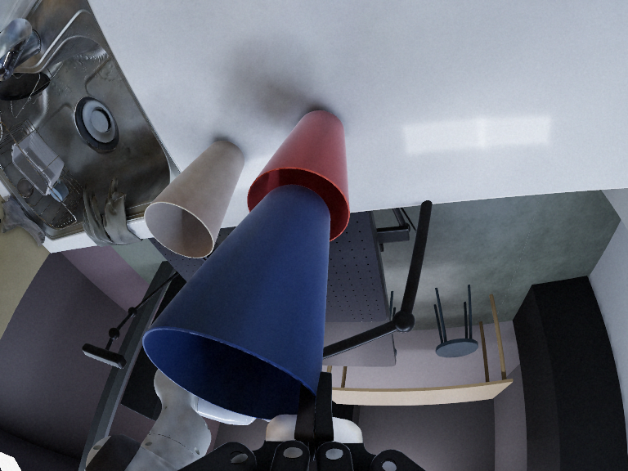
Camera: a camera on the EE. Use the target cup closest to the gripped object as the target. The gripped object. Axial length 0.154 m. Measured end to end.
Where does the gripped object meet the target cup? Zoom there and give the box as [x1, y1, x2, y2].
[80, 111, 440, 471]
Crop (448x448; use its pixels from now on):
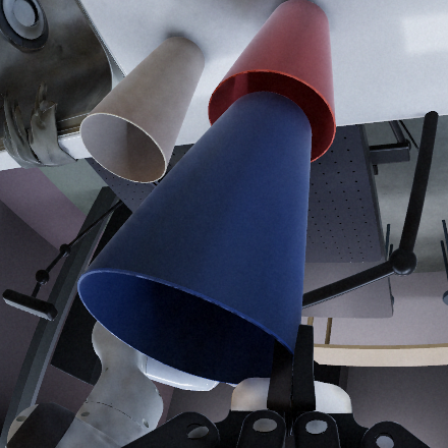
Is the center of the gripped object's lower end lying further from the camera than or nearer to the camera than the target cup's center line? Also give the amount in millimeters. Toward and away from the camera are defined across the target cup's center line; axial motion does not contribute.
0.4 mm nearer
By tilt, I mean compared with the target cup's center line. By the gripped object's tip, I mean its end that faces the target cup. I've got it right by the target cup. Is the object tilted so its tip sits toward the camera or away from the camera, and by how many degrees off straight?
Tip away from the camera, 11°
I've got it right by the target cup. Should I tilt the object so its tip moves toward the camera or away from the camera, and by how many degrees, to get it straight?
Tip toward the camera, 11°
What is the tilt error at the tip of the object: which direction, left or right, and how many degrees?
Right, 4°
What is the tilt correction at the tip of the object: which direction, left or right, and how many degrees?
Left, 4°
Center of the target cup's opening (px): [270, 124]
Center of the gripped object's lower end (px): [268, 129]
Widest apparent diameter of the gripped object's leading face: 86 px
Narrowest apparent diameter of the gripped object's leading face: 71 px
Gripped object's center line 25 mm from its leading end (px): [259, 150]
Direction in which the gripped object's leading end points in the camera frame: [0.17, -0.58, 0.80]
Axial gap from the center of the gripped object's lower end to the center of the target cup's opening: 5.8 mm
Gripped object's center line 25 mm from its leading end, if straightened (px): [260, 156]
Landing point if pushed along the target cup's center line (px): [270, 123]
